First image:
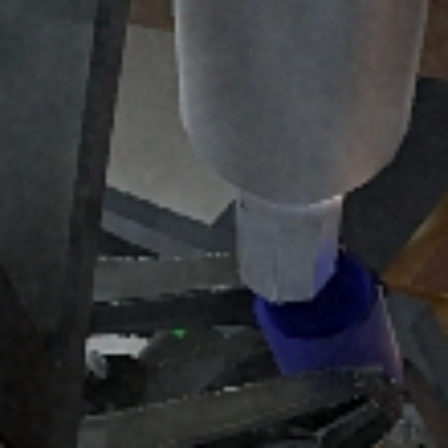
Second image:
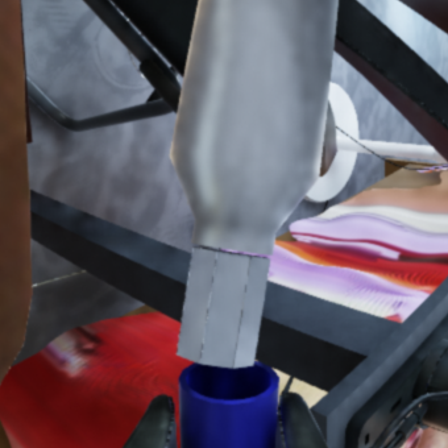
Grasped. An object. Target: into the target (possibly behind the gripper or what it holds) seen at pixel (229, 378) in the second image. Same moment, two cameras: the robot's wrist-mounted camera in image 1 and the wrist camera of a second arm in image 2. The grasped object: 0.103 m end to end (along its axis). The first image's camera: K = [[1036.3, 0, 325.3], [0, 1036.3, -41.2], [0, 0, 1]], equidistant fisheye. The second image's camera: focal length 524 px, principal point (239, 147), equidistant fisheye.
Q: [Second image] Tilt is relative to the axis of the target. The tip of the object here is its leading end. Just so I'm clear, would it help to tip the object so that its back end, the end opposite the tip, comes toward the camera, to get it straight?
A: Yes
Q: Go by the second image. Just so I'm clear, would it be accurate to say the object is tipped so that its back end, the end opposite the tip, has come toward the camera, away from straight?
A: No
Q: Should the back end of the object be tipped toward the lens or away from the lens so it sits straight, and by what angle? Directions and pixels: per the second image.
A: Toward the lens, 13.2°
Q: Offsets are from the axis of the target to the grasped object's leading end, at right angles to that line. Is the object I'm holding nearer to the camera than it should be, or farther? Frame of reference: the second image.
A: It's nearer than it should be.
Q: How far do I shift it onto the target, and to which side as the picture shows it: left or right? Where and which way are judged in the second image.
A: 3 mm to the right
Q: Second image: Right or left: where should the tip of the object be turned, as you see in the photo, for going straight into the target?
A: right
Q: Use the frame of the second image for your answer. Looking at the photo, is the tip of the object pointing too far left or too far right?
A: It's pointing too far left.
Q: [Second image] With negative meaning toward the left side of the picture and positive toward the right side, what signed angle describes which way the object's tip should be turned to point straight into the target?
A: +8.1°
